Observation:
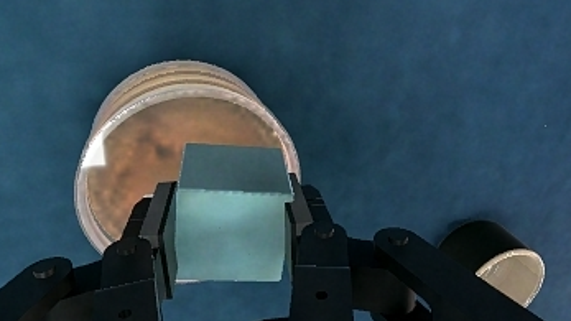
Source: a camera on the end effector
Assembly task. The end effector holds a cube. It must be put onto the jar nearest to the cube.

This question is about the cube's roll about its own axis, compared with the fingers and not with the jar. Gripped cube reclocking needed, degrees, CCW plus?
+8°
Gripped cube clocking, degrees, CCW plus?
-8°
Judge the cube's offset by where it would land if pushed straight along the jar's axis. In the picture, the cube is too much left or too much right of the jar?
Too much right
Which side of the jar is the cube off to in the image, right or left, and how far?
Right, 14.0 mm
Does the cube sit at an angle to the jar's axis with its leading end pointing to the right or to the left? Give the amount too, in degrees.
10° right
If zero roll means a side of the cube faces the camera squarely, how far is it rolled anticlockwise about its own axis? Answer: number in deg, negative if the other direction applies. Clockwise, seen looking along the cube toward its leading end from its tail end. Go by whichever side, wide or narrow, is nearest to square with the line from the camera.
-5
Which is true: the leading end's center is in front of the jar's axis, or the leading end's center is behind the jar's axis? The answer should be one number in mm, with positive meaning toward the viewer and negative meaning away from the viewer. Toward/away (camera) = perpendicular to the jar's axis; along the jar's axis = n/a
4.1
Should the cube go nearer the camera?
No
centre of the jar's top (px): [195, 195]
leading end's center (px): [230, 186]
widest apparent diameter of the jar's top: 229 px
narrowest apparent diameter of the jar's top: 194 px
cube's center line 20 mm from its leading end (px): [231, 218]
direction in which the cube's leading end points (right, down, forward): [-0.10, -0.45, 0.89]
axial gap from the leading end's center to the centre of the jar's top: 7.9 mm
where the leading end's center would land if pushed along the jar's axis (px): [227, 176]
